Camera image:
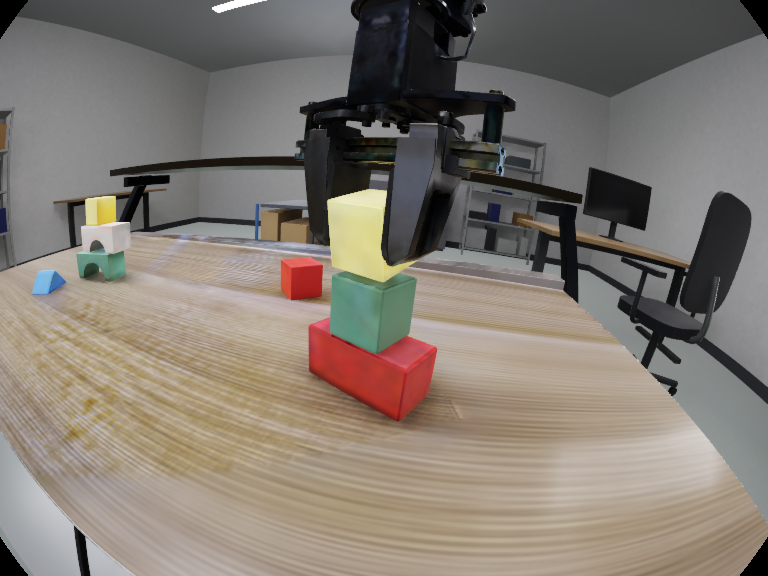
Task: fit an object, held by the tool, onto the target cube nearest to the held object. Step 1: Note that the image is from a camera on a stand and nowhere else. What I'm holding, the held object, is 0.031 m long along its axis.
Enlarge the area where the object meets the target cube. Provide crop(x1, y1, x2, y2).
crop(320, 170, 460, 310)
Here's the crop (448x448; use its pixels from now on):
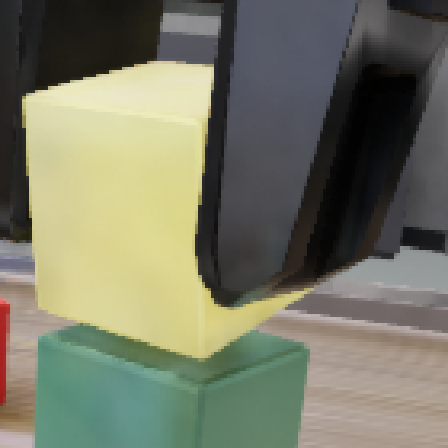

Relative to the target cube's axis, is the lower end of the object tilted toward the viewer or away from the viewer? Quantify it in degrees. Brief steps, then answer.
If it were straight, the object would be seen about 76° from end-on
It's seen about 67° from end-on
Its top leans 76 - 67 = 9° toward the viewer, so its lower end points away from the viewer
Answer: away, 9 deg

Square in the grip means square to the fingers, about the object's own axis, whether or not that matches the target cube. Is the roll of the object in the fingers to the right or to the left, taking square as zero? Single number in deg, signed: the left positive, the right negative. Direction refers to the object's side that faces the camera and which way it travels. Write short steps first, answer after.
Across its lower end, its midline runs from [102, 278] to [265, 323]
Square in the fingers, that would run from [102, 278] to [265, 323]
So it's rolled about 0°
Answer: 0

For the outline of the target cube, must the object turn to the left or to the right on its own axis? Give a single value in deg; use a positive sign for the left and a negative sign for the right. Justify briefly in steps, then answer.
Across its lower end, its midline runs from [102, 278] to [265, 323]
Matched to the target cube, that would run from [103, 277] to [265, 323]
So it's rolled about 0°
Answer: 0

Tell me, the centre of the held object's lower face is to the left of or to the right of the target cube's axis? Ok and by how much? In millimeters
left, 0.3 mm

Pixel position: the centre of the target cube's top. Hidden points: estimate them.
[178, 337]

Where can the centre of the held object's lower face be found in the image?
[179, 299]

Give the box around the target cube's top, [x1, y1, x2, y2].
[34, 301, 315, 385]

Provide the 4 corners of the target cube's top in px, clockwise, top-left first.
[34, 331], [160, 301], [315, 344], [201, 385]

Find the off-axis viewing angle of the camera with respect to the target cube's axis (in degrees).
74 deg

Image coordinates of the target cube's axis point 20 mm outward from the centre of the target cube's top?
[191, 200]

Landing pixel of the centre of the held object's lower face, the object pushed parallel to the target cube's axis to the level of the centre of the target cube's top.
[176, 338]
